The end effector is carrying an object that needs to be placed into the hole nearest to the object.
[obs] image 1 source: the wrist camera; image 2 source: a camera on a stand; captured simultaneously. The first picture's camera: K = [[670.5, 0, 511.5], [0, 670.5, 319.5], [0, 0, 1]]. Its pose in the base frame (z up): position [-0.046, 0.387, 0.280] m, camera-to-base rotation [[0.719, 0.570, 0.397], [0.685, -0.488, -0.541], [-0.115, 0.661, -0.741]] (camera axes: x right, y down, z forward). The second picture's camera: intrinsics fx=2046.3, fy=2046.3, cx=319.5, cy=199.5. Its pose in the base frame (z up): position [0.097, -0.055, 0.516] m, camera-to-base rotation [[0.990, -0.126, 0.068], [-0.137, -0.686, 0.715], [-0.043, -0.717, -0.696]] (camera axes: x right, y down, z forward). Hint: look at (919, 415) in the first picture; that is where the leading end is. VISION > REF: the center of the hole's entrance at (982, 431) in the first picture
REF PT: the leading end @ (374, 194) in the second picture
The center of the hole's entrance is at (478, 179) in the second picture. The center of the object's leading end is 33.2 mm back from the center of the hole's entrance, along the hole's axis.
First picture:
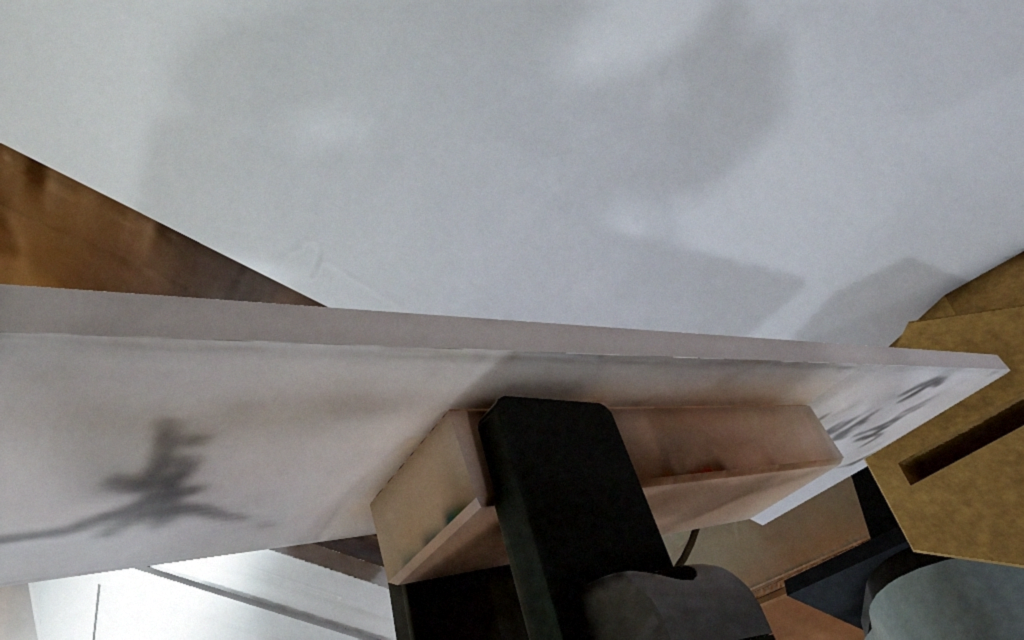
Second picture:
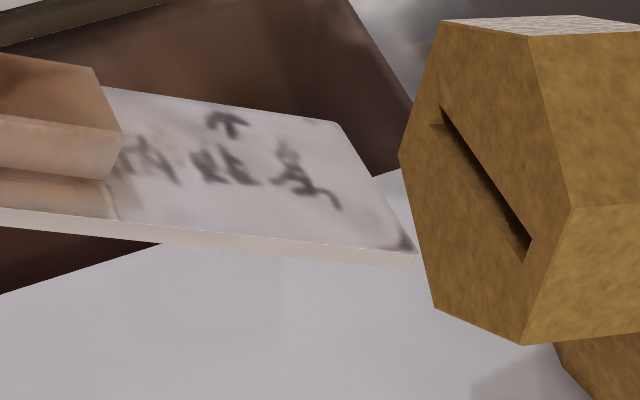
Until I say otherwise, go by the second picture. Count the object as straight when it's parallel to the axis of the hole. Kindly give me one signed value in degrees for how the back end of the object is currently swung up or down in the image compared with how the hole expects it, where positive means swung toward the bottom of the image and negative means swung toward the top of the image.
-10°
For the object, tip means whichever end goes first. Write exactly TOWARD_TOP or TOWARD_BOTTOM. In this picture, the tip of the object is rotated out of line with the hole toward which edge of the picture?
TOWARD_BOTTOM
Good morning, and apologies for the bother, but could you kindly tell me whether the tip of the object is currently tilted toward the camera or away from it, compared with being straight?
Away
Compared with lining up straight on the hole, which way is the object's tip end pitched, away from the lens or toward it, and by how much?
Away from the lens, 8°
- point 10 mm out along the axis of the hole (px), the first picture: (966, 426)
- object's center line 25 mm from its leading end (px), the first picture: (882, 417)
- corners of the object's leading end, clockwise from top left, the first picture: (842, 452), (999, 355), (1012, 370), (851, 466)
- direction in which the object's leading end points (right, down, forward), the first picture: [0.80, 0.06, 0.60]
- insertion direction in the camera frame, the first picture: [0.86, 0.22, 0.46]
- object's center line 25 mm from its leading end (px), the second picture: (298, 183)
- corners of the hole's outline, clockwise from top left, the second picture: (436, 99), (532, 238), (522, 264), (428, 124)
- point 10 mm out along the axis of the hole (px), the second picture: (447, 181)
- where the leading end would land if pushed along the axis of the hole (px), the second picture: (479, 185)
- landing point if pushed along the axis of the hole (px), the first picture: (976, 430)
